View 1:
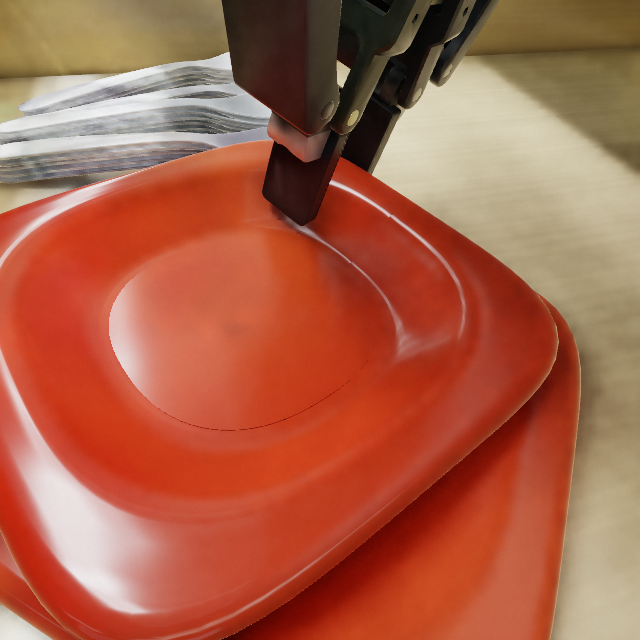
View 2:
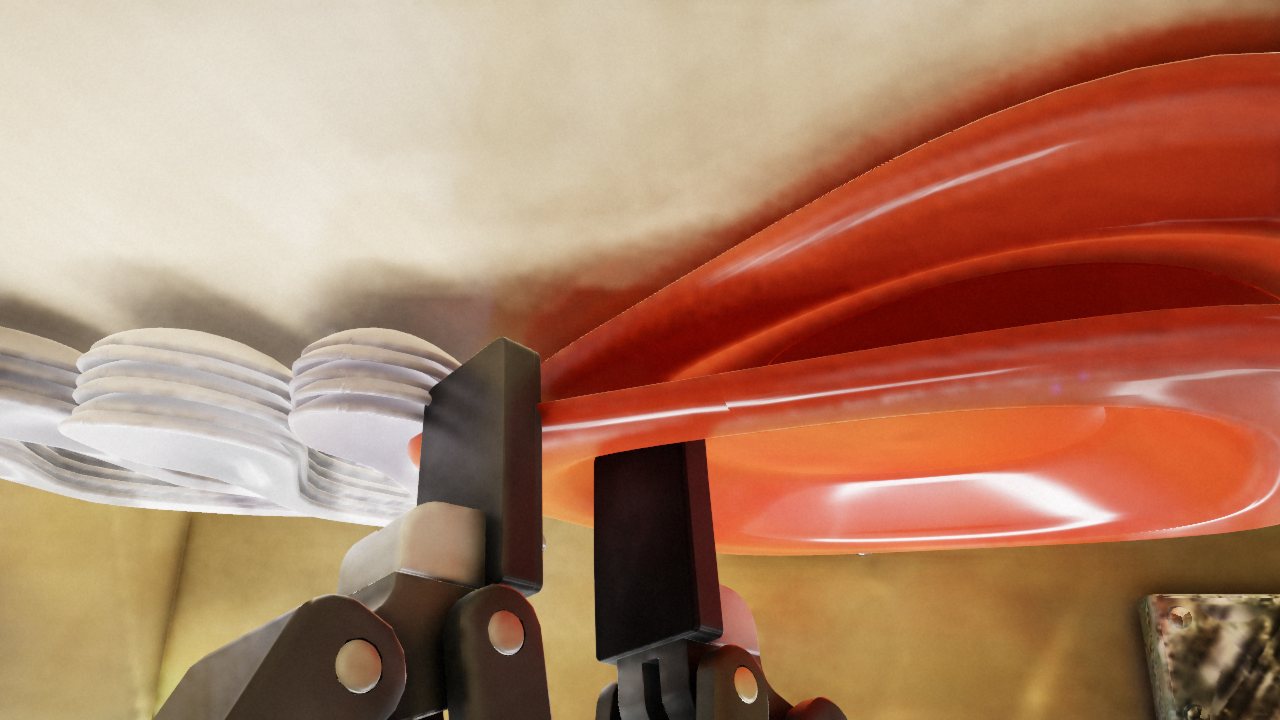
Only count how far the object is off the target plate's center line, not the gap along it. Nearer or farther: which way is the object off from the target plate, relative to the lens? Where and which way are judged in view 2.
Farther

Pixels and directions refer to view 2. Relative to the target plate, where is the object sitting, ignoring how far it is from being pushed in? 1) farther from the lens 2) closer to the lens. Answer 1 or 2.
1

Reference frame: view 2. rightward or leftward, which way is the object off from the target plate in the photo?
leftward

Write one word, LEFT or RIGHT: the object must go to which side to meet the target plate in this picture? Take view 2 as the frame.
RIGHT

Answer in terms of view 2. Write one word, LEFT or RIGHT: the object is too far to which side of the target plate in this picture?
LEFT
